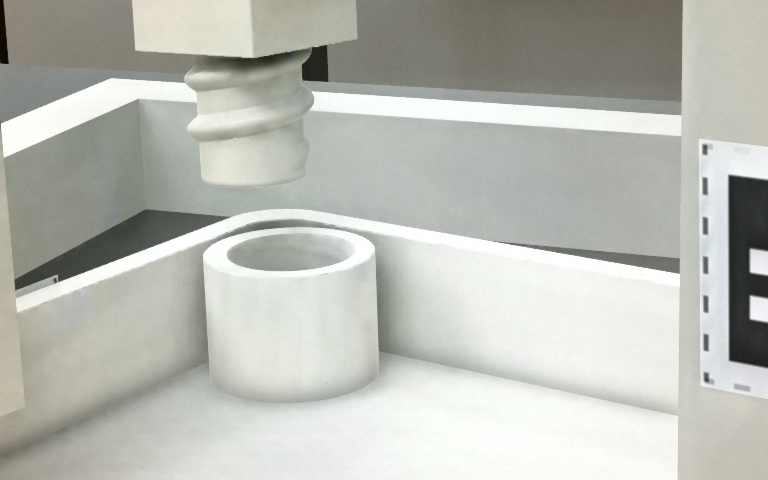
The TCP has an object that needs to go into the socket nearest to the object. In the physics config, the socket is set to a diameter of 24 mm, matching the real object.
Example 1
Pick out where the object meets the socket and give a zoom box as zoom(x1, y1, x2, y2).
zoom(60, 0, 460, 400)
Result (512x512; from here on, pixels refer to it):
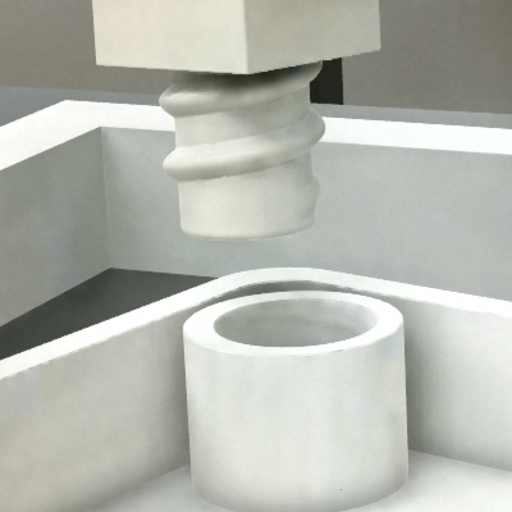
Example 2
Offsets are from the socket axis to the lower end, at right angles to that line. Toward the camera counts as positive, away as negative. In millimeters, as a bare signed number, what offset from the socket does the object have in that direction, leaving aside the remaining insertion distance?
-7
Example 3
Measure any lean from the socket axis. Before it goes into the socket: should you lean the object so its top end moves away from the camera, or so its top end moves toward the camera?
toward
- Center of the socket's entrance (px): x=294, y=322
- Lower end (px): x=248, y=229
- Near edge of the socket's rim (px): x=296, y=347
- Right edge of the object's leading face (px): x=316, y=226
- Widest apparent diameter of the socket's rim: 162 px
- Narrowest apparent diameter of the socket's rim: 47 px
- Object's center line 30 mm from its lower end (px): x=237, y=29
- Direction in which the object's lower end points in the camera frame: [0.04, 0.98, 0.21]
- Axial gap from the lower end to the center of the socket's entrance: 13 mm
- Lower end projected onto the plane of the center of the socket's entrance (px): x=252, y=310
